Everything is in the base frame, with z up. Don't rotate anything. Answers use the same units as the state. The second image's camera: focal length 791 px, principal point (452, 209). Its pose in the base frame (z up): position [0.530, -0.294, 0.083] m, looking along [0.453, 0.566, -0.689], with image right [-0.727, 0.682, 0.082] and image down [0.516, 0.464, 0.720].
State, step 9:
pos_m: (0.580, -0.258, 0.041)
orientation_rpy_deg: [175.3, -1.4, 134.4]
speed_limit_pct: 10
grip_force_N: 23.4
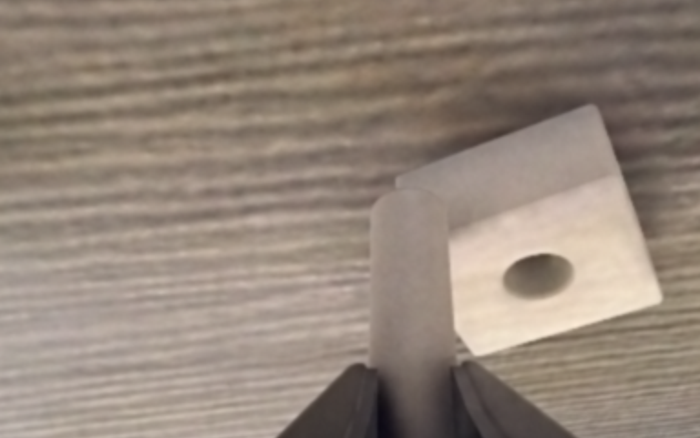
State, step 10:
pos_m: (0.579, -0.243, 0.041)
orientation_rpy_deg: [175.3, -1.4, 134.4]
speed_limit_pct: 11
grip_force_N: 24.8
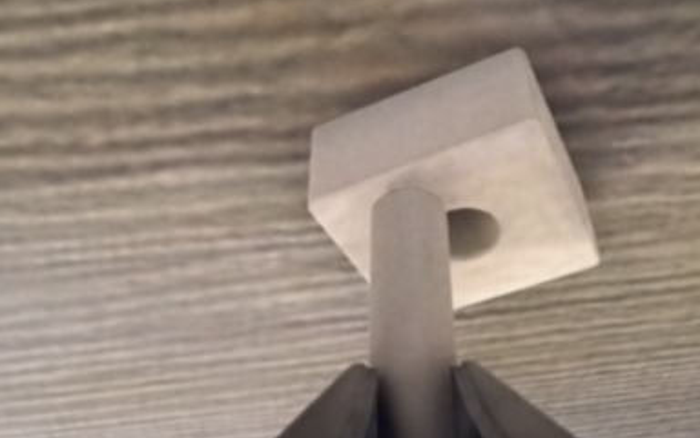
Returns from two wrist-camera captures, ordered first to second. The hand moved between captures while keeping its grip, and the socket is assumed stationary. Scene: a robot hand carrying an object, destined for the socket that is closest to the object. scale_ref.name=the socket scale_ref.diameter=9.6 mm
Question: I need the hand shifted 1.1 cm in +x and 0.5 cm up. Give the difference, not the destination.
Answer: (0.011, 0.000, 0.005)
